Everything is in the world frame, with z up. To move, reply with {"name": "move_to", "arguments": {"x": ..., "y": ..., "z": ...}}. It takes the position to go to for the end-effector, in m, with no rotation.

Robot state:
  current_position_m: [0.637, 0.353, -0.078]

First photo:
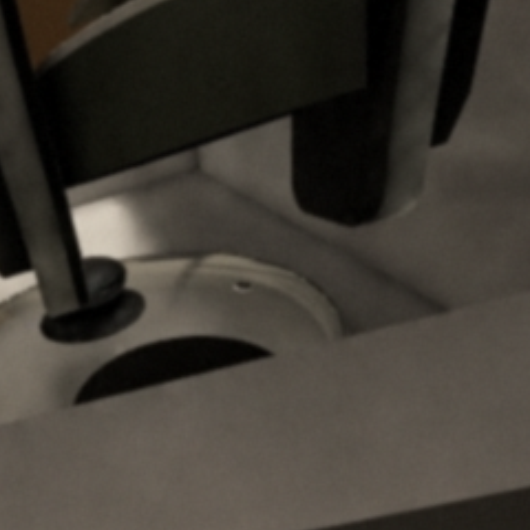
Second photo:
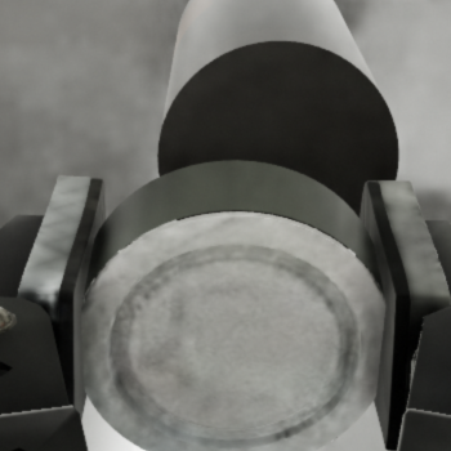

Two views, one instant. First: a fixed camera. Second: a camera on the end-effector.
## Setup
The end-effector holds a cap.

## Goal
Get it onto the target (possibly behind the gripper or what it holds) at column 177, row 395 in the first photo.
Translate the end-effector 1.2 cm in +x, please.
{"name": "move_to", "arguments": {"x": 0.649, "y": 0.353, "z": -0.078}}

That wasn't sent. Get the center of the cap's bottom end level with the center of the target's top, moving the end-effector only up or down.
{"name": "move_to", "arguments": {"x": 0.637, "y": 0.353, "z": -0.116}}
